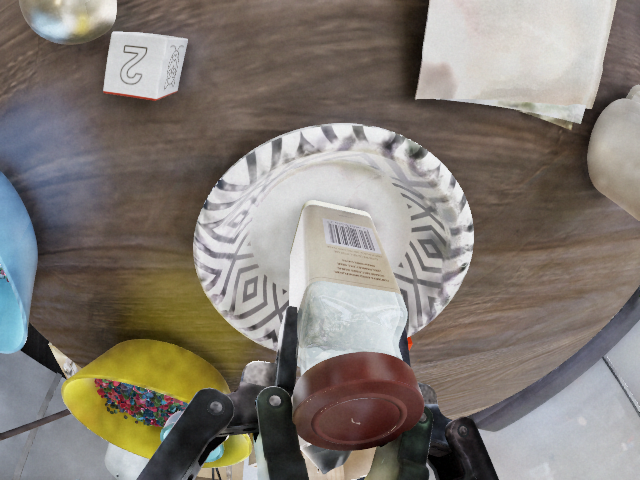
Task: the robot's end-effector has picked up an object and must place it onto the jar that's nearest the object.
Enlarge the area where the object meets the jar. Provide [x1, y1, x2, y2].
[230, 270, 440, 480]
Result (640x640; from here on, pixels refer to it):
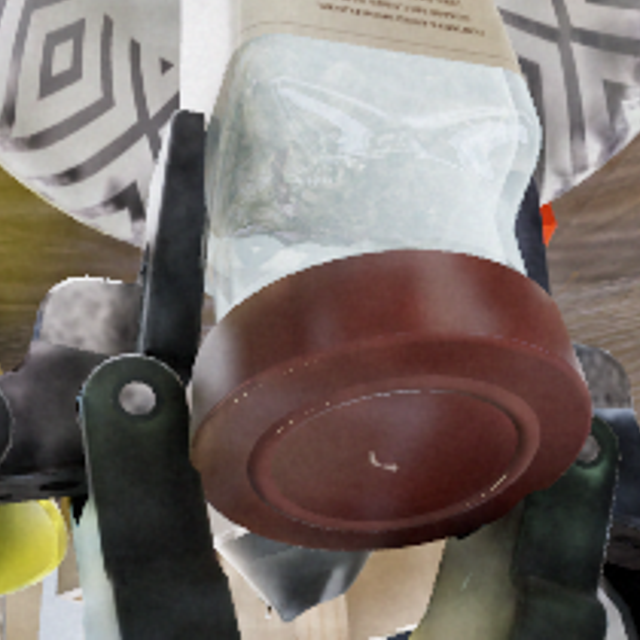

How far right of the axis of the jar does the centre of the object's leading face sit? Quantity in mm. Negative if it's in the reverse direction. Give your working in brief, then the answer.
Leading end at (381, 377), jar at (376, 335)
Gap along the axis ≈ 6.1 mm
Pushed straight on, it lands at (375, 335)
Its miss has a component of 1.1 px left
Scale that way ≈ 8.34 px/mm
Offset = 1.1 / 8.34 = 0.1 mm
So: -0.1

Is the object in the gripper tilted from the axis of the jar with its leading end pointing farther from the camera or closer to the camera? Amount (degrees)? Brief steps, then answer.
Leading end at (381, 377)
10 mm back along its center line: (392, 446)
If it were straight, that would be at (393, 451)
The difference has a component of 4.6 px closer to the camera
At about 3.73 px/mm, that's 4.6 / 3.73 = 1.2 mm
Its tail end leans asin(1.2 / 10) = 7° that way, so its leading end points farther from the camera
So: farther, 7 degrees
